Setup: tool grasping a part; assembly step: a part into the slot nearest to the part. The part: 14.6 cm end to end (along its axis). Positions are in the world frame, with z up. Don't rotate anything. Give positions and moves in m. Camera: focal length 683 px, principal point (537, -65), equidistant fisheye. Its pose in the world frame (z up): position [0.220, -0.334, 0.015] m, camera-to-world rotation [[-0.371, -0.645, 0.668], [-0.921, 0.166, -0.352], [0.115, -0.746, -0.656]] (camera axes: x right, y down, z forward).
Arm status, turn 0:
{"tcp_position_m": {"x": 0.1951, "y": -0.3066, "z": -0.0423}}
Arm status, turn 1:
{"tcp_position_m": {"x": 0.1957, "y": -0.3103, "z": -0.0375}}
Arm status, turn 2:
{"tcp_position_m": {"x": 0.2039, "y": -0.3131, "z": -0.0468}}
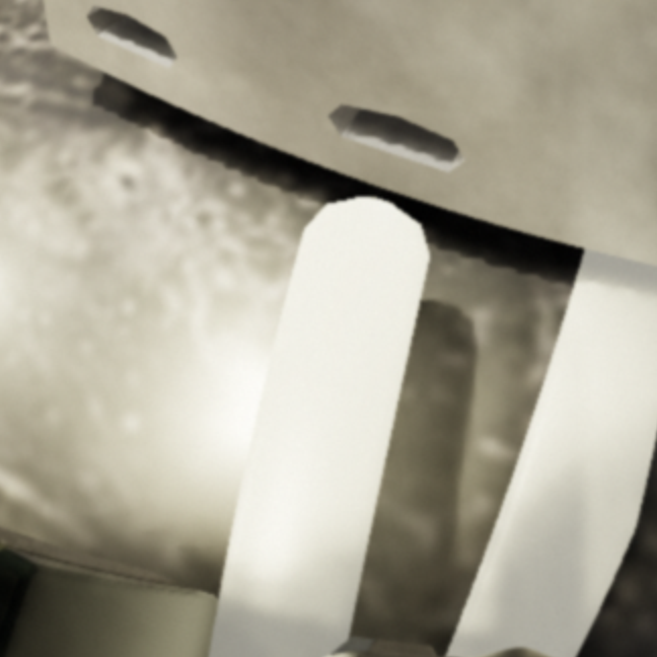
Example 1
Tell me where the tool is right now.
{"x": 0.2039, "y": -0.3131, "z": -0.0468}
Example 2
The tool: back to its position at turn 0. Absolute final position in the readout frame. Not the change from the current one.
{"x": 0.1951, "y": -0.3066, "z": -0.0423}
